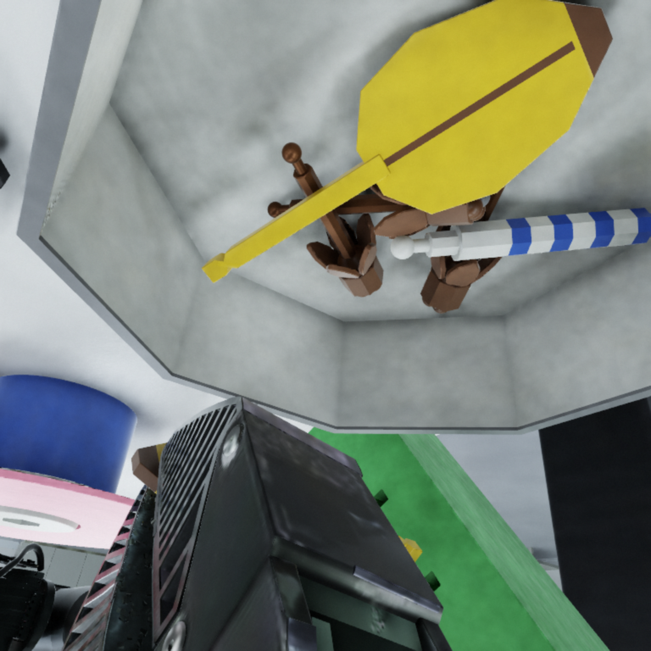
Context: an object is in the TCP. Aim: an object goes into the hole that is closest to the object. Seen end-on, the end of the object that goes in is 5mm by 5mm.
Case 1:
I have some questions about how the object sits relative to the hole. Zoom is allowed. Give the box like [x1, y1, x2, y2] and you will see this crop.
[380, 500, 480, 600]
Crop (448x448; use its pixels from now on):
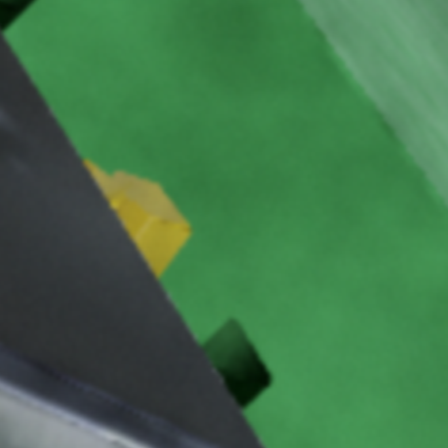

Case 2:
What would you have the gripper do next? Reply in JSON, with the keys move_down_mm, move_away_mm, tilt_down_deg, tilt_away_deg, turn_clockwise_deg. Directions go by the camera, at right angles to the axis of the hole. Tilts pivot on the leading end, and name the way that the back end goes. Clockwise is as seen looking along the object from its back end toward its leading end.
{"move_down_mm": 7.9, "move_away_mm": 1.6, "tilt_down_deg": 0, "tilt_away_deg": -7, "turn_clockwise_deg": 8}
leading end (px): (157, 233)
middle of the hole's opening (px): (228, 371)
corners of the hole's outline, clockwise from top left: (183, 362), (234, 314), (274, 380), (222, 429)
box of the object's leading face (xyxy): [119, 182, 195, 285]
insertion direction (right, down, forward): [0.65, 0.45, 0.61]
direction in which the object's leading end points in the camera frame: [0.73, 0.44, 0.52]
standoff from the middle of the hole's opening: 15 mm
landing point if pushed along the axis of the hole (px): (264, 267)
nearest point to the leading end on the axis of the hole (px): (118, 342)
